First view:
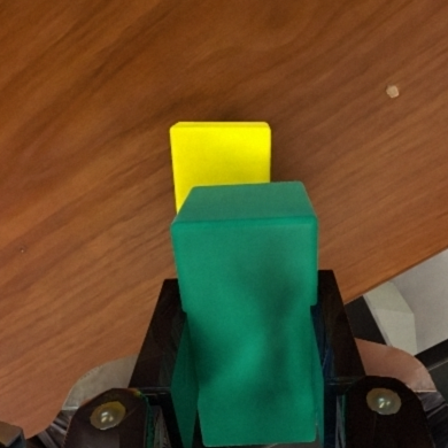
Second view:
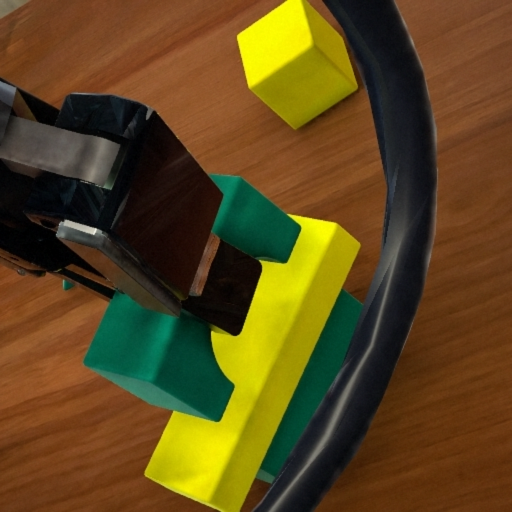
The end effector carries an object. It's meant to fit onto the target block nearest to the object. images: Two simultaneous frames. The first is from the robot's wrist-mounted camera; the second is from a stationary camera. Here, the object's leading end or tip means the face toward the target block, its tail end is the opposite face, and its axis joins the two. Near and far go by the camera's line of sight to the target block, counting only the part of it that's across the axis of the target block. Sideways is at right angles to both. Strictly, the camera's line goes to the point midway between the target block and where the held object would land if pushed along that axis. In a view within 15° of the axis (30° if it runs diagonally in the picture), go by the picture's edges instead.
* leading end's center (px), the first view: (253, 286)
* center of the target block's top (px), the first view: (225, 268)
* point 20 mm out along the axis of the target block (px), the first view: (220, 298)
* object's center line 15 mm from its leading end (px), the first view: (253, 313)
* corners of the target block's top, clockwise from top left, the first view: (167, 126), (271, 126), (268, 374), (189, 375)
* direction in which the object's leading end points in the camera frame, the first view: [-0.02, -0.42, 0.91]
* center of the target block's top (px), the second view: (239, 348)
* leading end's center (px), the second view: (227, 316)
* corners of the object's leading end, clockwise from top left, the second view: (232, 218), (304, 226), (221, 424), (150, 405)
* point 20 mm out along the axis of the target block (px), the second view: (197, 320)
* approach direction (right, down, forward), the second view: [0.59, 0.45, 0.67]
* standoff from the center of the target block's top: 19.0 mm
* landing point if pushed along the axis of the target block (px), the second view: (266, 344)
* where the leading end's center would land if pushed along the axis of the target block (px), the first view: (253, 258)
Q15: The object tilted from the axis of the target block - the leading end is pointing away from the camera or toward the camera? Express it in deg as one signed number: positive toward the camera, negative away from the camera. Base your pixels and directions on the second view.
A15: 0
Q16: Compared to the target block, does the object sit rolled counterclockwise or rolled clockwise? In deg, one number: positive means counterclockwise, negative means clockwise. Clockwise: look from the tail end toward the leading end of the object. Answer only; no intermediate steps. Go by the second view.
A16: 3
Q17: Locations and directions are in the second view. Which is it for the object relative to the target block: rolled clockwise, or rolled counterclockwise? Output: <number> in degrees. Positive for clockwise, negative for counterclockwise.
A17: -3
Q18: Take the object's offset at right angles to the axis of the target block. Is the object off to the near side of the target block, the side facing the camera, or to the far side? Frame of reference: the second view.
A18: near
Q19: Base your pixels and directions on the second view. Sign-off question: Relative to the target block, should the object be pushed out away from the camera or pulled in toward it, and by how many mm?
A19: Out away from the camera, 8.5 mm
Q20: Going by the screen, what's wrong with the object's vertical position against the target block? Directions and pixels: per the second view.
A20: It's high
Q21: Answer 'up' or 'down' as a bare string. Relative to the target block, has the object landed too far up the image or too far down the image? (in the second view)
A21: up
